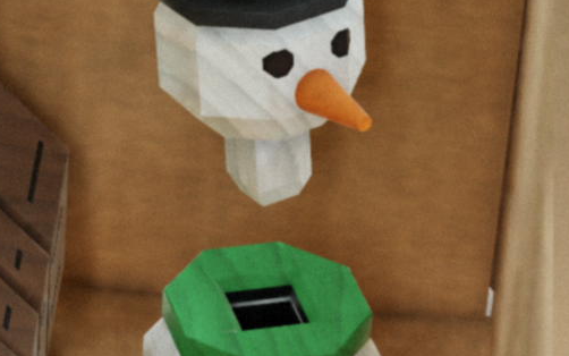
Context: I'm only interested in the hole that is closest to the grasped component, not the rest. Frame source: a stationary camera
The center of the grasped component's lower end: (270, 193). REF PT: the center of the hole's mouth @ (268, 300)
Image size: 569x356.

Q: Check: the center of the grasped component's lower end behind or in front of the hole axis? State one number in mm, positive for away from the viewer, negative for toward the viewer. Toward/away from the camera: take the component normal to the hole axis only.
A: 2.8
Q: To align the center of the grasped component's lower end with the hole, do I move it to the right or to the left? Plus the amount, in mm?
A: right, 0.8 mm
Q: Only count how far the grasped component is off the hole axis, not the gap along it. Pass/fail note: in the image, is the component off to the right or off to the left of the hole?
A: Off to the left
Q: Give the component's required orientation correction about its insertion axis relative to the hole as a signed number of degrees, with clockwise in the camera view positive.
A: 16°
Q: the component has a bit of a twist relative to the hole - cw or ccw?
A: ccw
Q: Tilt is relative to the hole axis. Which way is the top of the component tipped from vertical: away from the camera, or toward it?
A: away
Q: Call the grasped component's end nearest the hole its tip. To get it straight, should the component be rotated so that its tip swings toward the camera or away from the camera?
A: Away from the camera
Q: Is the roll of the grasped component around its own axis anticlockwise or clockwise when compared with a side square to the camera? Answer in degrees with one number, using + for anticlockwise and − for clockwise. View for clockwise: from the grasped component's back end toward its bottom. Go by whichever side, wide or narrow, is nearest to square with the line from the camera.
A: 31
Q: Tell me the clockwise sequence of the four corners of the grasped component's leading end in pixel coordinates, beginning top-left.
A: (233, 191), (278, 175), (306, 195), (262, 211)
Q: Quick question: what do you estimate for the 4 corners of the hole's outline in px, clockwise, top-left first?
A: (218, 281), (295, 272), (318, 318), (240, 328)
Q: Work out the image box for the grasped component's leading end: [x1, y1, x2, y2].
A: [233, 175, 306, 211]
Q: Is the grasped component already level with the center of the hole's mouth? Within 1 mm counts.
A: no
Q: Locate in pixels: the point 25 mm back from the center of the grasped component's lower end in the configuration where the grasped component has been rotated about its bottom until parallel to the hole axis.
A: (283, 25)
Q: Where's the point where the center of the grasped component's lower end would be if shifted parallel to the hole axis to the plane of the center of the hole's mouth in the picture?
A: (263, 287)
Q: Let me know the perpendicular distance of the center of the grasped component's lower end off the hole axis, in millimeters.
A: 2.9 mm
